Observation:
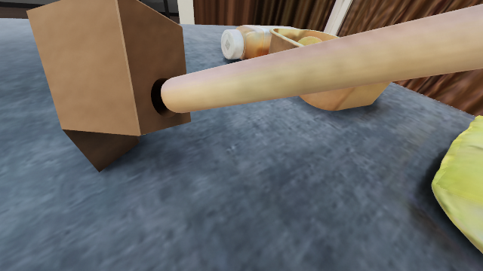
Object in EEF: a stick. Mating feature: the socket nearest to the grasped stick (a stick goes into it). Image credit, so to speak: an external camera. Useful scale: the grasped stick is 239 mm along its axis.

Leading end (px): (169, 97)
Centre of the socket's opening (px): (167, 98)
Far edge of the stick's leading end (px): (179, 97)
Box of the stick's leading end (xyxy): [158, 82, 179, 111]
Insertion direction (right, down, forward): [-0.95, -0.07, 0.30]
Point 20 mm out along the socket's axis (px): (206, 97)
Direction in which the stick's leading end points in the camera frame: [-0.94, 0.07, 0.32]
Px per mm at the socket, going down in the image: 2.3
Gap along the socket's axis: 1.3 mm
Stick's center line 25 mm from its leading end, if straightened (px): (220, 97)
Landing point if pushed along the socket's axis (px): (167, 97)
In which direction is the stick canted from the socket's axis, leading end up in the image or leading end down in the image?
Down
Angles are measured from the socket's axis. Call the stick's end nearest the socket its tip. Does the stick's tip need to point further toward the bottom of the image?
No
